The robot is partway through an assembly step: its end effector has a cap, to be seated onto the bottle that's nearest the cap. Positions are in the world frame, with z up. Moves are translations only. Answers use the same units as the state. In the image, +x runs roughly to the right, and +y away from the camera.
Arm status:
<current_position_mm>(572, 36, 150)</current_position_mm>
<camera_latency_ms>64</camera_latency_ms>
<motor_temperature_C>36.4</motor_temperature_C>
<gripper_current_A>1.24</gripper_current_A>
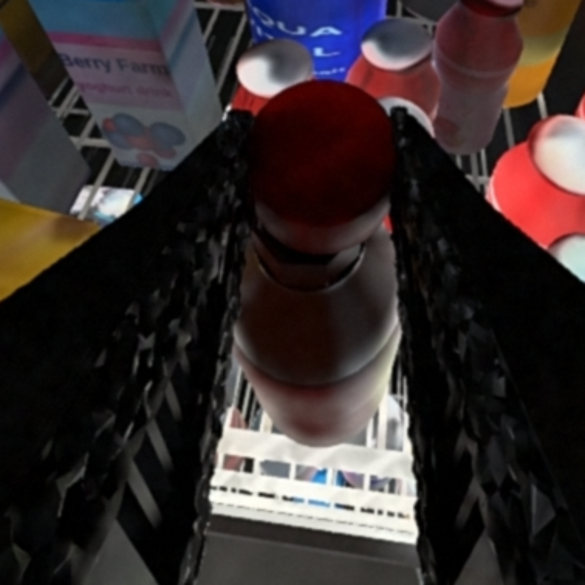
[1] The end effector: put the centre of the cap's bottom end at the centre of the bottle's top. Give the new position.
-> (568, 33, 142)
